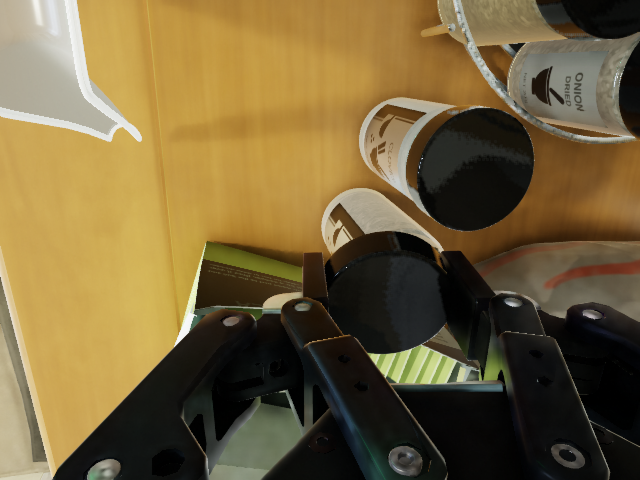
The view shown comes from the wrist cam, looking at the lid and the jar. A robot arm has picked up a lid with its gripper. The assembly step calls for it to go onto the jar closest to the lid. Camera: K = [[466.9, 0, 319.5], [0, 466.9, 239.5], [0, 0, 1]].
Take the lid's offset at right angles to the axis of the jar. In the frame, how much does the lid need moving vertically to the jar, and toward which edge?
9 mm, toward the bottom edge
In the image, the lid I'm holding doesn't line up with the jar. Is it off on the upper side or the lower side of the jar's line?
upper
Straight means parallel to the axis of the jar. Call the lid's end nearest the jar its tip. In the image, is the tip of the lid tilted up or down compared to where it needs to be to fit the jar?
up
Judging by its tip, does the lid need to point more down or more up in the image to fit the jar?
down
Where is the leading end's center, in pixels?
(382, 284)
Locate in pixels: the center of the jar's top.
(401, 277)
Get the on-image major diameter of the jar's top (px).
101 px
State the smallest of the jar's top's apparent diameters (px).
86 px
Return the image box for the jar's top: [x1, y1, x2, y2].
[353, 230, 448, 320]
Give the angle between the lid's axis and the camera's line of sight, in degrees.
39.1 degrees
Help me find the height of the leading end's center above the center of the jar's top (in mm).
24 mm
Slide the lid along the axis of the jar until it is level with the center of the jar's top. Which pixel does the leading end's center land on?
(364, 259)
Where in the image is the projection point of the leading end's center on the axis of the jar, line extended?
(423, 303)
